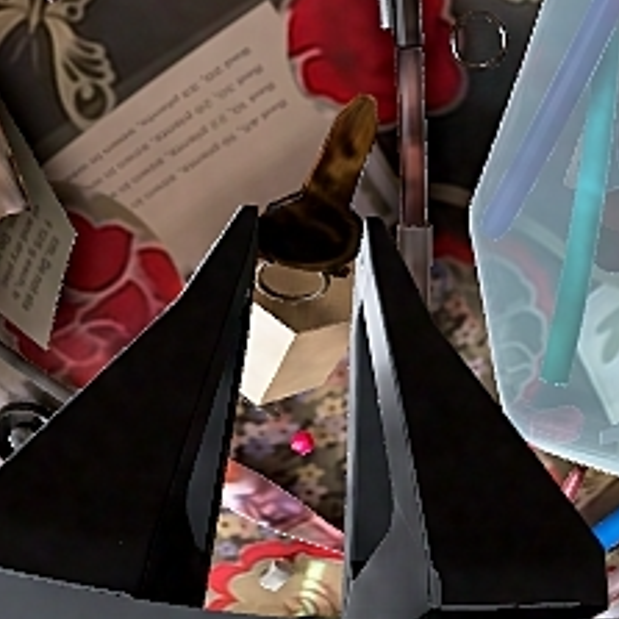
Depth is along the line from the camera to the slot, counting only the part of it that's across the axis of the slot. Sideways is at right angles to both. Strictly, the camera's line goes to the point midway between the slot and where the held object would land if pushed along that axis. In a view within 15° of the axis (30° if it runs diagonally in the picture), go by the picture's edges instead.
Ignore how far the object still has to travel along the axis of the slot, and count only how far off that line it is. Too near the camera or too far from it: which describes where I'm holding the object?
Too near the camera.
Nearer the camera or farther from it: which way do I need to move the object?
Farther from it.
